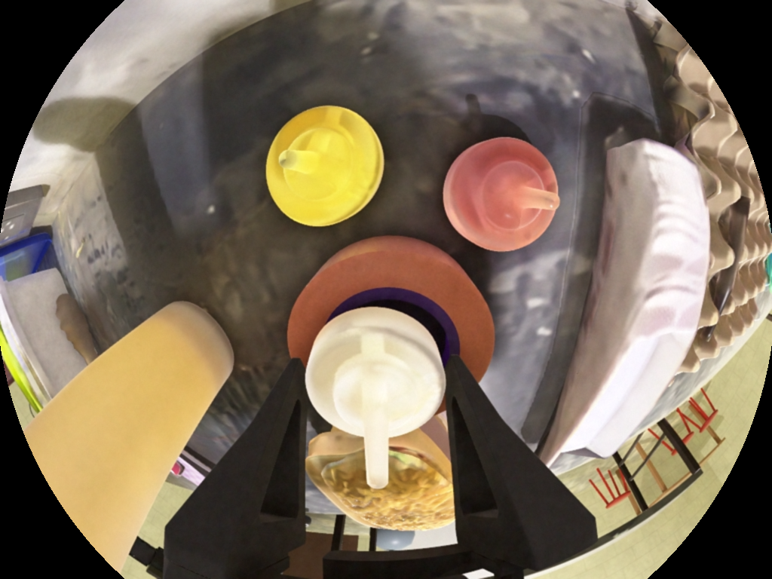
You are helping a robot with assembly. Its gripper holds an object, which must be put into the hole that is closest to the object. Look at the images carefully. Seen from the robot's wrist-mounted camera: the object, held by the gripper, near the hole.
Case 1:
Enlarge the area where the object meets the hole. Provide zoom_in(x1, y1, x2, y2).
zoom_in(210, 240, 520, 550)
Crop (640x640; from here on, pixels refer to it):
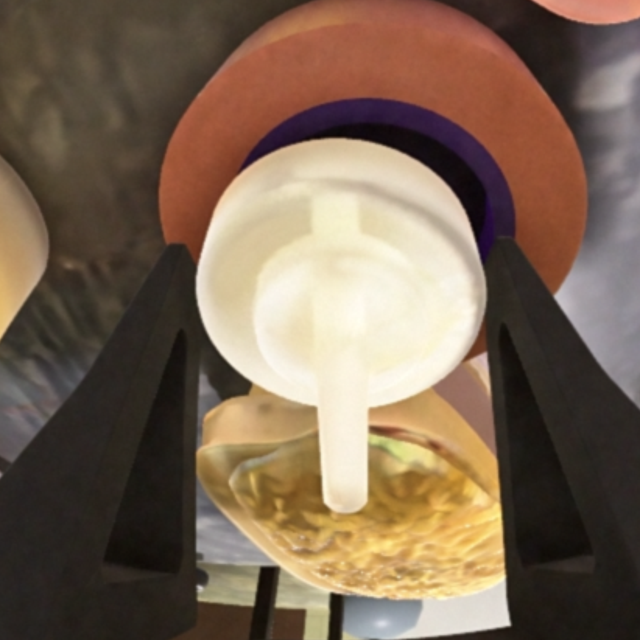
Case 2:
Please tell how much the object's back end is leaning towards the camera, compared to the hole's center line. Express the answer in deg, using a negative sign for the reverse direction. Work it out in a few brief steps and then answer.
Leading end at [341, 262]
50 mm back along its center line: [344, 480]
If it were straight, that would be at [318, 483]
The difference has a component of 4.0 px closer to the camera
At about 3.26 px/mm, that's 4.0 / 3.26 = 1.2 mm
Its back end leans asin(1.2 / 50) = 1° that way, so its leading end points farther from the camera
So: 1
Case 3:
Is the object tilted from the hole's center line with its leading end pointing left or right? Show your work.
Leading end at [341, 262]
50 mm back along its center line: [344, 480]
If it were straight, that would be at [318, 483]
The difference has a component of 25.9 px right
At about 7.5 px/mm, that's 25.9 / 7.5 = 3.5 mm
Its back end leans asin(3.5 / 50) = 4° that way, so its leading end points left
So: Left
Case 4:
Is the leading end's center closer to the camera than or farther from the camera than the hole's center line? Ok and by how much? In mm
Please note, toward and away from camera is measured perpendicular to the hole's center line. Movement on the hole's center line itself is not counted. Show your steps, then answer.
Leading end at [341, 262], hole at [372, 241]
Gap along the axis ≈ 12.8 mm
Pushed straight in, it lands at [344, 226]
Its miss has a component of 12.9 px closer to the camera
Scale that way ≈ 3.61 px/mm
Offset = 12.9 / 3.61 = 3.6 mm
So: Closer, 3.6 mm
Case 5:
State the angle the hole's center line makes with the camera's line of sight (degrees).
37 degrees
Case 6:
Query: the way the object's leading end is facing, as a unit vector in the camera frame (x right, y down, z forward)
[-0.04, -0.36, 0.93]
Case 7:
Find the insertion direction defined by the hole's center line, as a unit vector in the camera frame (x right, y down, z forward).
[0.03, -0.38, 0.92]
